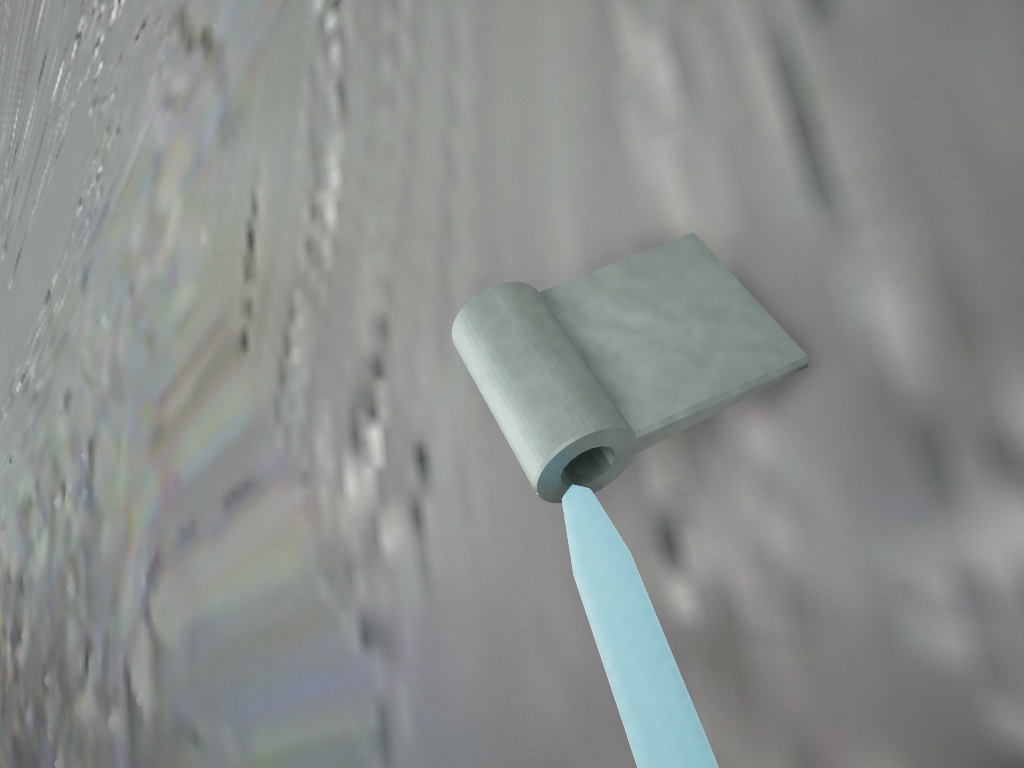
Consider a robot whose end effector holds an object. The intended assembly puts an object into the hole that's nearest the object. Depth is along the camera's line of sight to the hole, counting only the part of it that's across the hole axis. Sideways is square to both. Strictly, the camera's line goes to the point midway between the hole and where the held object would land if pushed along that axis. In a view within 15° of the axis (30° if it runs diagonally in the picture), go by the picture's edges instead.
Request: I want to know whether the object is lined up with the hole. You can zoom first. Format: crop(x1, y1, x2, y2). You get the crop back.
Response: crop(440, 410, 720, 690)
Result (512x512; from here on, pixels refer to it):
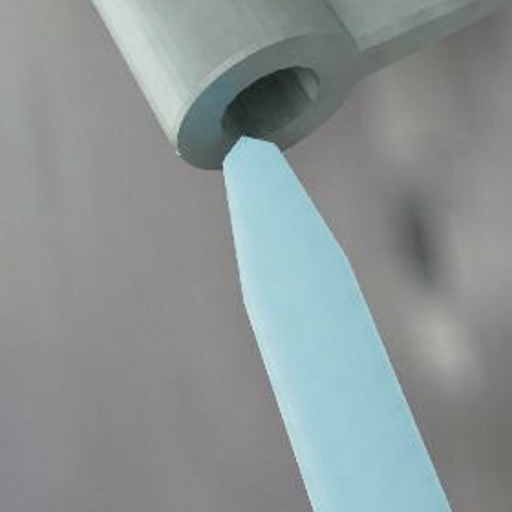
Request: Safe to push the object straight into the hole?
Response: No. Swing the object's rear end 9° right and 4° away from the camera, pivoting on its leading end. Shift the object 3 mm right. Then slide it straight in.
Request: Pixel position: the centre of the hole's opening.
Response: (270, 104)
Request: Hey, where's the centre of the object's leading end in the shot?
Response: (242, 135)
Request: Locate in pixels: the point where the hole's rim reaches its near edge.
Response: (256, 79)
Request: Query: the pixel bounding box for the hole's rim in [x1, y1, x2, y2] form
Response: [220, 66, 319, 140]
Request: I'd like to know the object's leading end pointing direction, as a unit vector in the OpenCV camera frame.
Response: [-0.25, -0.73, 0.63]
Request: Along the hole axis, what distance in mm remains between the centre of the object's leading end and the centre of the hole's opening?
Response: 1 mm
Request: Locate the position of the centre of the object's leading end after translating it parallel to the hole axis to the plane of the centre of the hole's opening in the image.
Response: (235, 124)
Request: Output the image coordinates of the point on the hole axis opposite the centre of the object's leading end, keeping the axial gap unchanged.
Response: (277, 115)
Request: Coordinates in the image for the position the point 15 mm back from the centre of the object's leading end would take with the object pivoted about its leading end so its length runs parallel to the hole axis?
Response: (336, 296)
